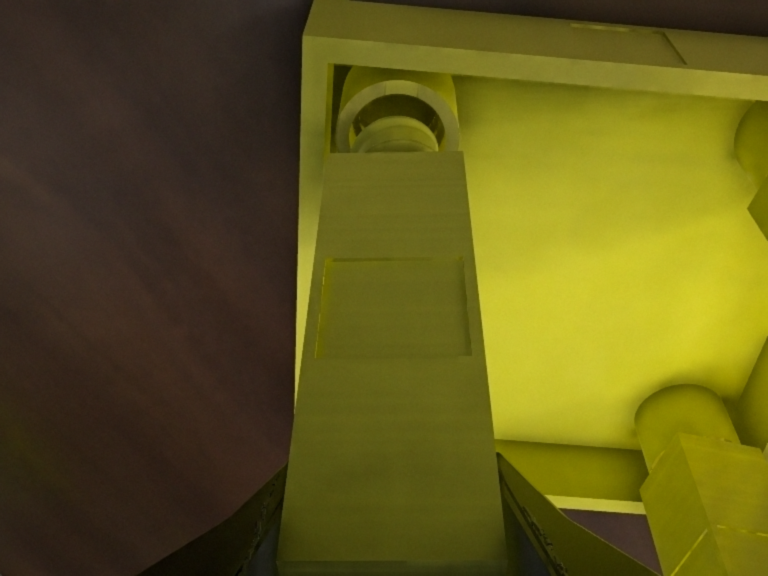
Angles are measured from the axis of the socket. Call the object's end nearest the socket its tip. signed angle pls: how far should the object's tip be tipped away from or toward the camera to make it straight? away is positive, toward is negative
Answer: +5°
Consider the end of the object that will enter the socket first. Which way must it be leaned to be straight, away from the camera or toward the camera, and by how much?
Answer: Away from the camera, 5°
